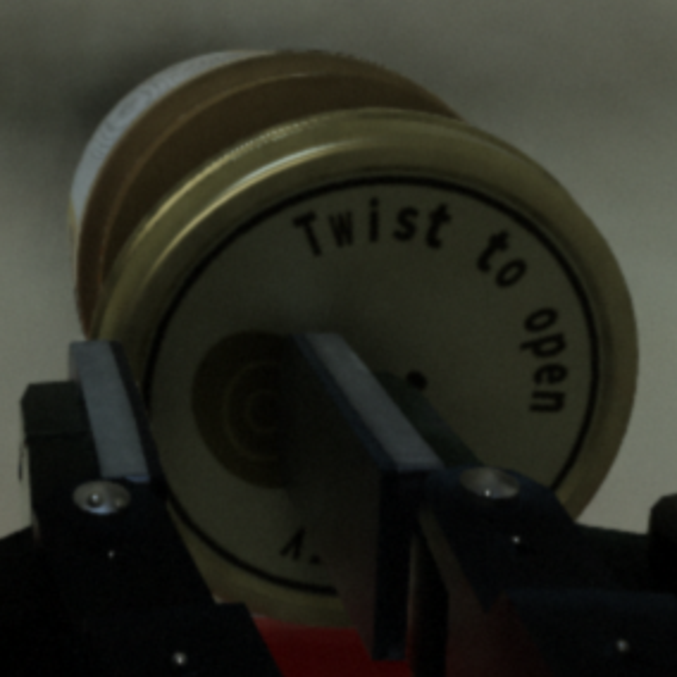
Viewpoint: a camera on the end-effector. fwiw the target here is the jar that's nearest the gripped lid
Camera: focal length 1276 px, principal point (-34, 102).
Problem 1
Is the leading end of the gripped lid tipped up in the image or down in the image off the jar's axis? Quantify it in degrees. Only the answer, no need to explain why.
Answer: up, 12.4 degrees

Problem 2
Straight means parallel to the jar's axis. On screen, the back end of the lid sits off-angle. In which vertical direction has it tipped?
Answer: Down

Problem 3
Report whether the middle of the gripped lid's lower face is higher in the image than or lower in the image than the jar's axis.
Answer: lower

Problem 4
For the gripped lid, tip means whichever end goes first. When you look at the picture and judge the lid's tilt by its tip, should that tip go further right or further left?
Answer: The tip should go further right.

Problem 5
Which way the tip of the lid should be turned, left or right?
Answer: It should be turned to the right.
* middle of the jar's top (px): (322, 293)
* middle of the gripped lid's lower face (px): (350, 365)
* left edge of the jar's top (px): (99, 291)
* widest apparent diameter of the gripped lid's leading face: 541 px
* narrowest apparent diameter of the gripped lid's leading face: 476 px
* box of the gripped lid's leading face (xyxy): [84, 107, 612, 598]
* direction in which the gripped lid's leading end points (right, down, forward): [-0.04, -0.25, 0.97]
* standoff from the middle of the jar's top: 18.0 mm
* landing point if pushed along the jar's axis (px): (321, 336)
